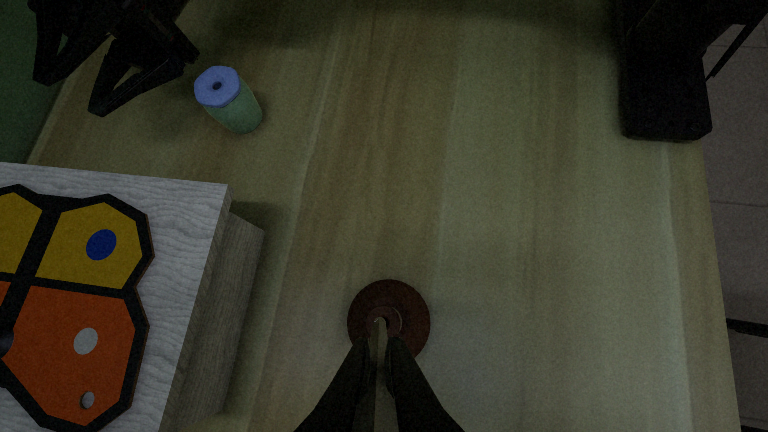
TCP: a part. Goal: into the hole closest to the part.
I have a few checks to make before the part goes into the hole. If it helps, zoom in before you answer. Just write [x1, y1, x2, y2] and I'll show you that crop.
[350, 280, 450, 380]
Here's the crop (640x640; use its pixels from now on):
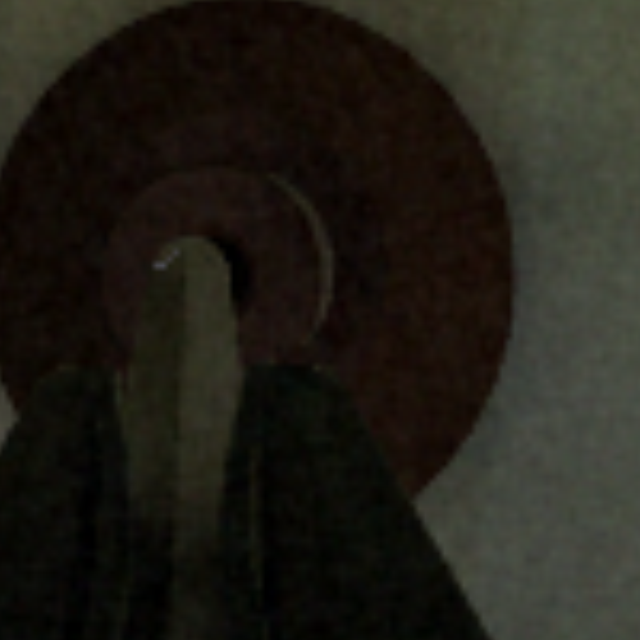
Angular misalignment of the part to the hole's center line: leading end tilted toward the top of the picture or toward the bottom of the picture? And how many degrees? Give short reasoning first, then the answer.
Leading end at (189, 269)
50 mm back along its center line: (187, 345)
If it were straight, that would be at (124, 285)
The difference has a component of 60.4 px toward the bottom of the picture
At about 14.22 px/mm, that's 60.4 / 14.22 = 4.2 mm
Its tail end leans asin(4.2 / 50) = 5° that way, so its leading end points toward the top of the picture
Answer: Up, 5°
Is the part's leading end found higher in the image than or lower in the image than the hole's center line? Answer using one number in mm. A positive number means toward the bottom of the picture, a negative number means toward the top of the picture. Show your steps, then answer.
Leading end at (189, 269), hole at (207, 277)
Gap along the axis ≈ 34.9 mm
Pushed straight in, it lands at (220, 262)
Its miss has a component of 15.7 px toward the top of the picture
Scale that way ≈ 9.29 px/mm
Offset = 15.7 / 9.29 = 1.7 mm
Answer: -1.7
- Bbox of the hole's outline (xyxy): [162, 230, 253, 326]
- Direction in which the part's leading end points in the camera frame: [-0.01, 0.20, 0.98]
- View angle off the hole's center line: 5°
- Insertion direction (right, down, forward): [0.08, 0.28, 0.96]
